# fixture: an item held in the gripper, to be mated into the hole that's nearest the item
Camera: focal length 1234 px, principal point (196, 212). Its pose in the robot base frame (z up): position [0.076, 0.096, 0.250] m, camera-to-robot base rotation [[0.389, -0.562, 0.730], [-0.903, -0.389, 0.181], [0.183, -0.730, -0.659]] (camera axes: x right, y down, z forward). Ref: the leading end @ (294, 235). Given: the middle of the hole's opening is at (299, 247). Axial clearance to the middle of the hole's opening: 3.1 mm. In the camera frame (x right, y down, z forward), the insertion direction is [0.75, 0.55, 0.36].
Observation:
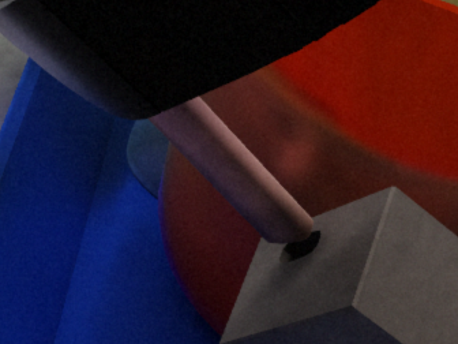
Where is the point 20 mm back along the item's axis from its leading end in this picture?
(236, 174)

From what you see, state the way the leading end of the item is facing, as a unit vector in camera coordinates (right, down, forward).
[0.61, 0.61, 0.50]

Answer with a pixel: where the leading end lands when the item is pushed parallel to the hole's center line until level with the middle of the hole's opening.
(305, 243)

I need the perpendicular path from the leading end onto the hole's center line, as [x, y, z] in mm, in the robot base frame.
[0.0, 0.9, -1.4]

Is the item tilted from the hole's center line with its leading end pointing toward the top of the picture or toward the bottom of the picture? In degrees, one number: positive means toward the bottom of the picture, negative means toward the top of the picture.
7.8

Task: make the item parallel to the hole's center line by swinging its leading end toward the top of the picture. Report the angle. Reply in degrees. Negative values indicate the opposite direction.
7.8

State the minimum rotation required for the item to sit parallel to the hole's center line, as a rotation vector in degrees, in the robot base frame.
[-11, -2, -2]

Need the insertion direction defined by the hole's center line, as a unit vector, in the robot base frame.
[0.25, -0.83, -0.50]

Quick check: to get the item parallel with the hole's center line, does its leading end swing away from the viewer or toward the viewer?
toward

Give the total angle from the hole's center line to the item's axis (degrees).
11.9
